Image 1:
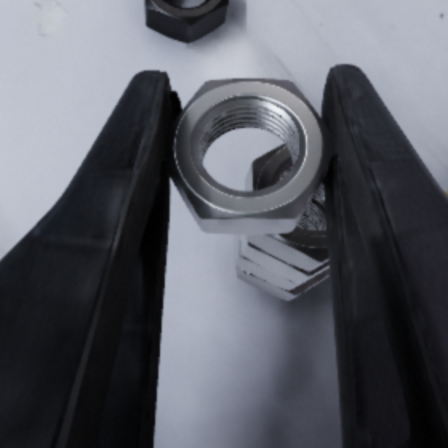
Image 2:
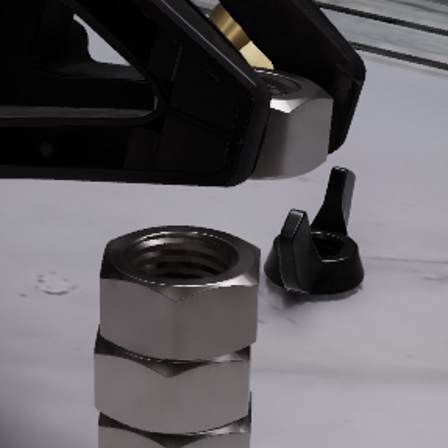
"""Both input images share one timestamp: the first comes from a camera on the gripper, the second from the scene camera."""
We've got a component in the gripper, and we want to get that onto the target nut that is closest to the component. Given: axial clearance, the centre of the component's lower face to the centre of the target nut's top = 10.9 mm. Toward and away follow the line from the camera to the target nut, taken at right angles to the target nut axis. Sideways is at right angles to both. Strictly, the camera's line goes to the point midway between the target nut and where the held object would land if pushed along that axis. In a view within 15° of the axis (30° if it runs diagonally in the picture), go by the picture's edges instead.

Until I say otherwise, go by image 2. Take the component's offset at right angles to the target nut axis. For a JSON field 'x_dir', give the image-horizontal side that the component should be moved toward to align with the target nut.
left
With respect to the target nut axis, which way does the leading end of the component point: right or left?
Left
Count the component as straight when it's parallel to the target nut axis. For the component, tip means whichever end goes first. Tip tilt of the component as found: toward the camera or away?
As found, the tip is tilted 6° toward the camera.
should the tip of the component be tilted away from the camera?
yes
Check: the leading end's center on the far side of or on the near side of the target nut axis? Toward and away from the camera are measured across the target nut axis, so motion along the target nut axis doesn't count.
Far side
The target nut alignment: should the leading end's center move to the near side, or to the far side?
Near side
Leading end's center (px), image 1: (247, 169)
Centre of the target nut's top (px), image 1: (317, 190)
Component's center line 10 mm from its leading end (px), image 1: (248, 149)
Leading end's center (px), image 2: (238, 159)
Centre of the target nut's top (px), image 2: (183, 253)
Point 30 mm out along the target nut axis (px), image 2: (189, 58)
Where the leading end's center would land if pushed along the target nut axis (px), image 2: (235, 225)
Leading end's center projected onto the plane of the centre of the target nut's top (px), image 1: (239, 188)
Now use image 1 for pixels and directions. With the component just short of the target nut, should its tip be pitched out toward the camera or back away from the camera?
Out toward the camera
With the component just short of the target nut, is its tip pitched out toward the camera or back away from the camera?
Back away from the camera
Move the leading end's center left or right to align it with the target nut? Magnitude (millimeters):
Right, 12.4 mm
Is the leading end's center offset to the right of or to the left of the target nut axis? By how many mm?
Left, 12.4 mm
